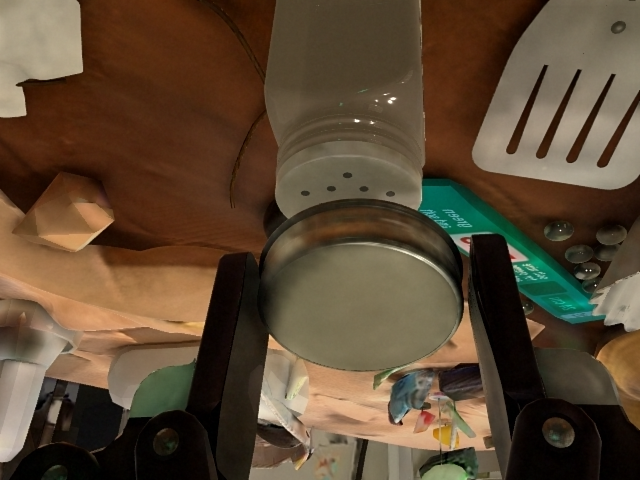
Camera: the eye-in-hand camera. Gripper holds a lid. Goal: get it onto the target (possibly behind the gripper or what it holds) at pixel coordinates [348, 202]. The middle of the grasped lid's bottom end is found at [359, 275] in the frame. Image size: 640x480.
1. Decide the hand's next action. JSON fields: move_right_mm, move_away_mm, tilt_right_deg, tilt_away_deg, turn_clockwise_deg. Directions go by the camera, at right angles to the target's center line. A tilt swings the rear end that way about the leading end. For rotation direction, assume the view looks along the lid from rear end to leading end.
{"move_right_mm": -3.2, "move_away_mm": 13.5, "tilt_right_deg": 0, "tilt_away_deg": 17, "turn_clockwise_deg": 0}
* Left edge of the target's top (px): [274, 201]
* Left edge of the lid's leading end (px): [259, 272]
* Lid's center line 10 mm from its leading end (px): [359, 310]
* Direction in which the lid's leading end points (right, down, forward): [0.06, -0.68, 0.73]
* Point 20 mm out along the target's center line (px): [346, 269]
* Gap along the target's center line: 28 mm
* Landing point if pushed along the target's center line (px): [361, 172]
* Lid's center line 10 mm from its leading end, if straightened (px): [359, 317]
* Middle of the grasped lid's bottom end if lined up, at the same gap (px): [345, 299]
